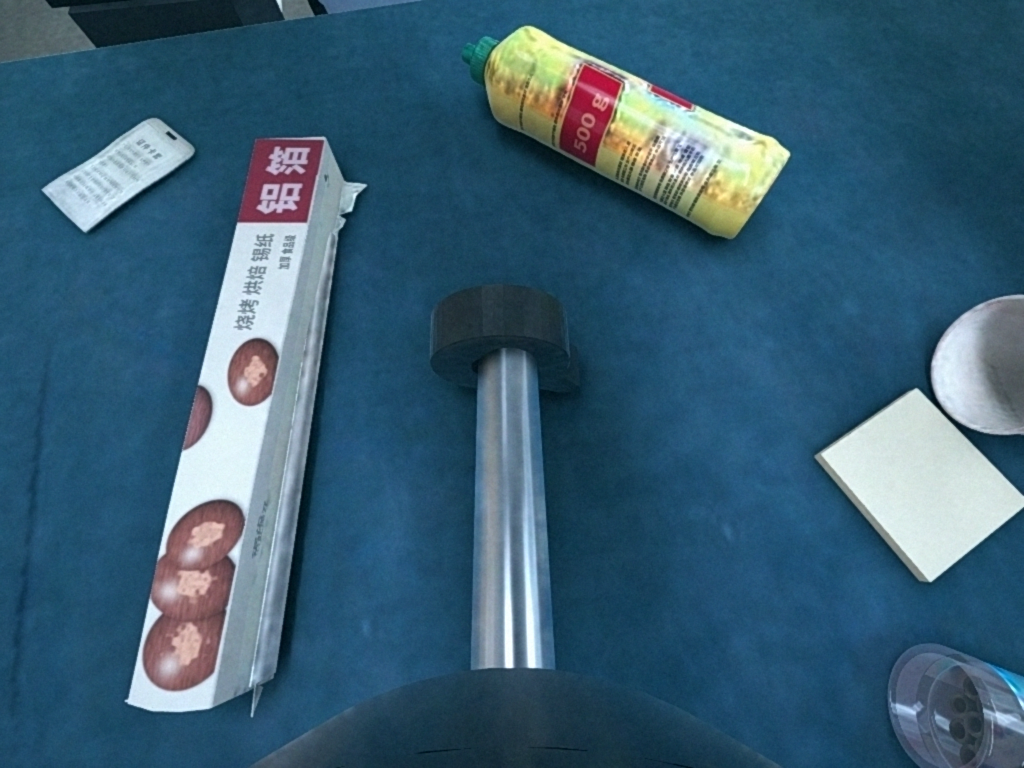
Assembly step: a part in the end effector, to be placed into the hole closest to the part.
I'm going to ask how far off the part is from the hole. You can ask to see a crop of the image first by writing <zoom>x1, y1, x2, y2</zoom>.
<zoom>400, 280, 760, 640</zoom>
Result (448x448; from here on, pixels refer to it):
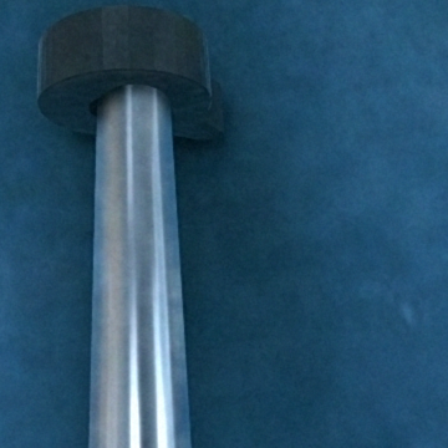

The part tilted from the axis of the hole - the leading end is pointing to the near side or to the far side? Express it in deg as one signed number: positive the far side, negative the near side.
13

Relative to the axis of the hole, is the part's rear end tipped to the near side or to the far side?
Near side

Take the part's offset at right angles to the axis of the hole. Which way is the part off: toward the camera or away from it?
Toward the camera, 16.1 mm.

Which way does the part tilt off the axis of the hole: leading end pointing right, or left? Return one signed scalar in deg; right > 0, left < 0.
1

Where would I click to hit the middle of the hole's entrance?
(124, 108)

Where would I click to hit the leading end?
(133, 105)

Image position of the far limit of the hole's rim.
(125, 121)

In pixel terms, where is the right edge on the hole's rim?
(161, 107)

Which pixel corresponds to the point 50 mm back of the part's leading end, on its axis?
(136, 227)

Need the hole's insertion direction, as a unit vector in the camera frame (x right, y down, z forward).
[-0.03, -0.94, 0.34]

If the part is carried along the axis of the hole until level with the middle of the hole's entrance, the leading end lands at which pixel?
(133, 92)
